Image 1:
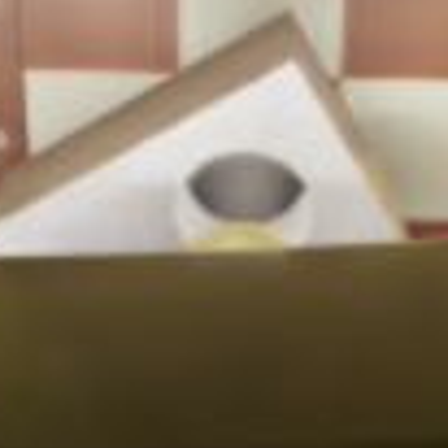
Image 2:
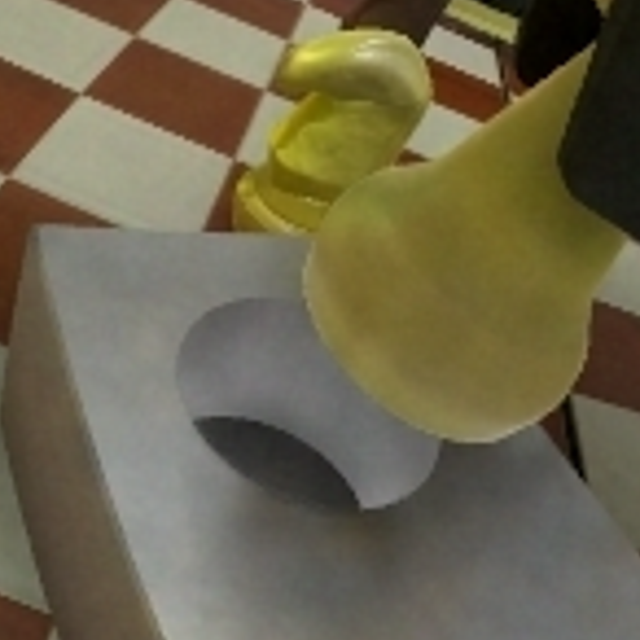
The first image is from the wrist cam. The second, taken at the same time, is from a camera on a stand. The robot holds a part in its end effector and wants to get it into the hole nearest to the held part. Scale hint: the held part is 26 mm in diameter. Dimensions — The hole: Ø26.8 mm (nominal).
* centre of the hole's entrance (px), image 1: (244, 214)
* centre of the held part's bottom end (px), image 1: (241, 271)
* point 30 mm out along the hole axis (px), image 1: (240, 298)
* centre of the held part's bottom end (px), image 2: (418, 333)
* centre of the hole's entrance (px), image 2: (312, 394)
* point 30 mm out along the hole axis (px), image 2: (445, 139)
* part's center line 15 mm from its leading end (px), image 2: (525, 217)
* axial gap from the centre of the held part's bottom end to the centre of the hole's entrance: 1.15 cm
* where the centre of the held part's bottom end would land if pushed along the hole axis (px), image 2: (370, 414)
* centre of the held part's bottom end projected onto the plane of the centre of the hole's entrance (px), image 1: (242, 241)

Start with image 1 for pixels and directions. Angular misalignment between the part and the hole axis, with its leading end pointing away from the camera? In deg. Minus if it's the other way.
-12

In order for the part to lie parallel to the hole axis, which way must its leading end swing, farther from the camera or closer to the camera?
farther

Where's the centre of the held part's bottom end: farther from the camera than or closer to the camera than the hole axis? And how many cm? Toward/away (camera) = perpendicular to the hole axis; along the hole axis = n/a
farther, 0.60 cm

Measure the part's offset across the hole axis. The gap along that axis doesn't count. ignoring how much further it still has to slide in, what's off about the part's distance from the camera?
it's too far

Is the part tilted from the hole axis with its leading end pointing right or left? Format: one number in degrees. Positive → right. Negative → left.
-1
